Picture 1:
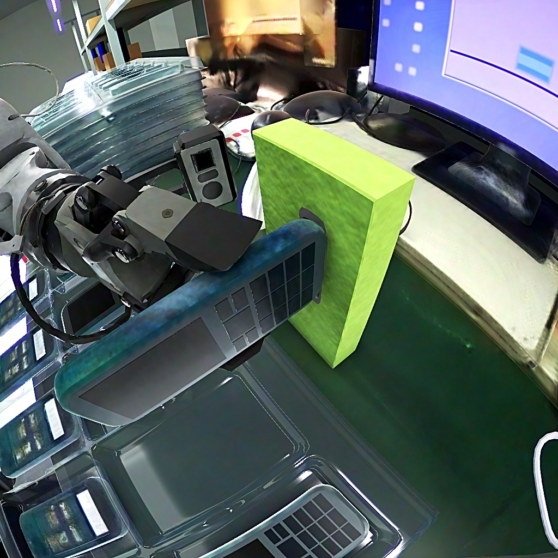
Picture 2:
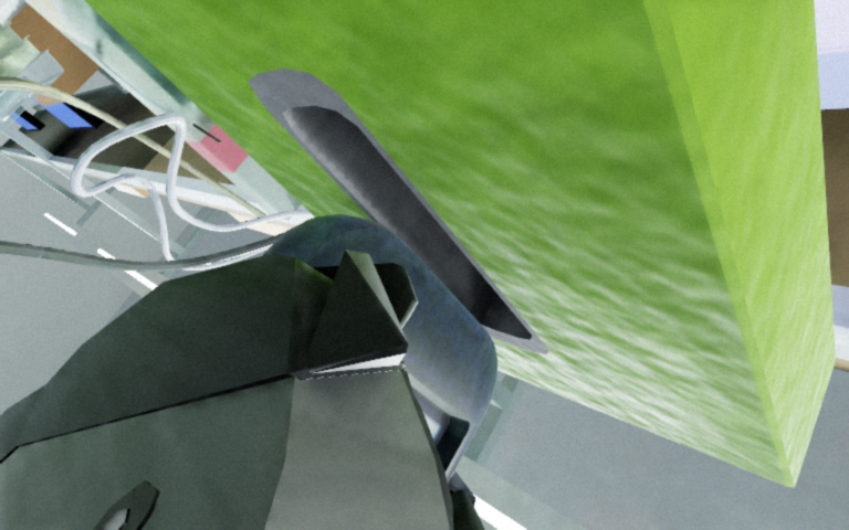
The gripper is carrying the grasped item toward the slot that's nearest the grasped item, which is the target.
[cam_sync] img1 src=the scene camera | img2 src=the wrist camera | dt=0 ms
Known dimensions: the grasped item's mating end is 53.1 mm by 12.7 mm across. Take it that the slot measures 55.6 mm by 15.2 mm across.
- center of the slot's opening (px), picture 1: (311, 262)
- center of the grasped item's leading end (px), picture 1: (319, 255)
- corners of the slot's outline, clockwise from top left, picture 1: (301, 213), (324, 230), (318, 301), (302, 284)
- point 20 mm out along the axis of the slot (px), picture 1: (280, 282)
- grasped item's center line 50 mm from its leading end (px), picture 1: (229, 315)
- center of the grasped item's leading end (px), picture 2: (433, 281)
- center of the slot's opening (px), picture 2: (426, 245)
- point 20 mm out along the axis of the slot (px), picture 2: (354, 359)
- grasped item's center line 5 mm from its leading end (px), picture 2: (418, 305)
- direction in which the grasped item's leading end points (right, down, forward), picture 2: [0.52, -0.81, 0.29]
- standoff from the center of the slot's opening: 0.7 mm
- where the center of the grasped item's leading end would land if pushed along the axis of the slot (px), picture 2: (434, 278)
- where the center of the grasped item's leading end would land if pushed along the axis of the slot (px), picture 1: (320, 255)
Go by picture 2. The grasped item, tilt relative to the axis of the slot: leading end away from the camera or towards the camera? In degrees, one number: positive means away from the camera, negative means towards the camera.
0
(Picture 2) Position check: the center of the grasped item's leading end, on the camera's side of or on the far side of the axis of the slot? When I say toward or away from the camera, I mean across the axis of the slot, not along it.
far side
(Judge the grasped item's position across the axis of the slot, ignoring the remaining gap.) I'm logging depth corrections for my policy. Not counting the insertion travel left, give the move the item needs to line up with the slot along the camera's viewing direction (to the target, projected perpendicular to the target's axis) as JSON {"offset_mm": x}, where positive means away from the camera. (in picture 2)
{"offset_mm": -12.4}
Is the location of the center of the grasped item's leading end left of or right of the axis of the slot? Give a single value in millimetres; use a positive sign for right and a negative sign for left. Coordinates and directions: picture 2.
3.9
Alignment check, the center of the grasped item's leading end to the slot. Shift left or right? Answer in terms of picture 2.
left
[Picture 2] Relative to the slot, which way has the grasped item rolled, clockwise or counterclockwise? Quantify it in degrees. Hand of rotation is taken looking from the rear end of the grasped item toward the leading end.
clockwise, 1°
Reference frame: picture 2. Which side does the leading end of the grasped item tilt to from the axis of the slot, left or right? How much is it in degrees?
0°
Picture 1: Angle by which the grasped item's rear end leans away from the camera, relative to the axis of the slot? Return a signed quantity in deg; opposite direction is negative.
0
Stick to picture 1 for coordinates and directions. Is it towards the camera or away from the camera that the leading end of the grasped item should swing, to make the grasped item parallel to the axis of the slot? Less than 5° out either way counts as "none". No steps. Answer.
none
